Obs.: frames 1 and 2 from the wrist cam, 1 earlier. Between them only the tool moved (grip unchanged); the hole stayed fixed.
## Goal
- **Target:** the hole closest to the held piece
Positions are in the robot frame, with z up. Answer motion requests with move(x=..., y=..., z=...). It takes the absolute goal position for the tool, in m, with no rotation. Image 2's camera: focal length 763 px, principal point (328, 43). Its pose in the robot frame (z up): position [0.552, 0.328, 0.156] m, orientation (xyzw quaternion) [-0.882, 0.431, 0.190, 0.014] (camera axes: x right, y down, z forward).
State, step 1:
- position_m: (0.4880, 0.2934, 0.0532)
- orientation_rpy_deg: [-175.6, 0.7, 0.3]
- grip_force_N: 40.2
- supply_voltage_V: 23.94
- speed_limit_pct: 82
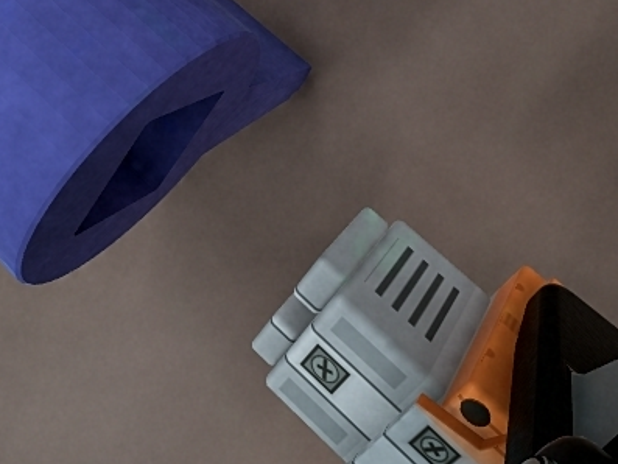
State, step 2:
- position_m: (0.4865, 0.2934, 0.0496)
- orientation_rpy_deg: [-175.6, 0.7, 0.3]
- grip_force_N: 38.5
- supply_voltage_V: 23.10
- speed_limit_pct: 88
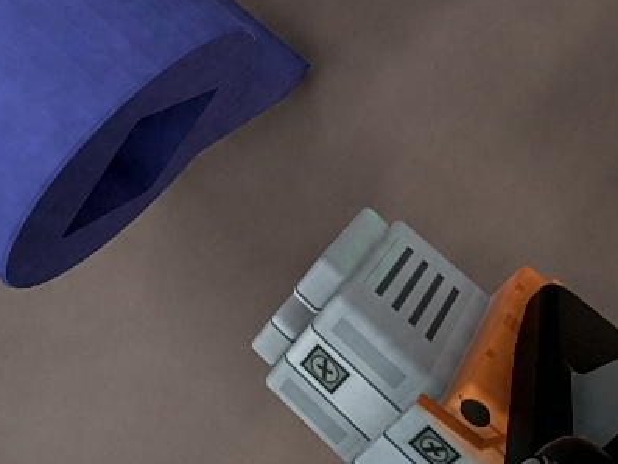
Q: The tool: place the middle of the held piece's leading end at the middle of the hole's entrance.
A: move(x=0.4850, y=0.3229, z=0.0542)

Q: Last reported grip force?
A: 38.5 N

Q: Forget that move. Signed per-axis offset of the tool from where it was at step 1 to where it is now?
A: (-0.0015, 0.0000, -0.0036)

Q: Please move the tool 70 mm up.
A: move(x=0.4865, y=0.2934, z=0.1196)
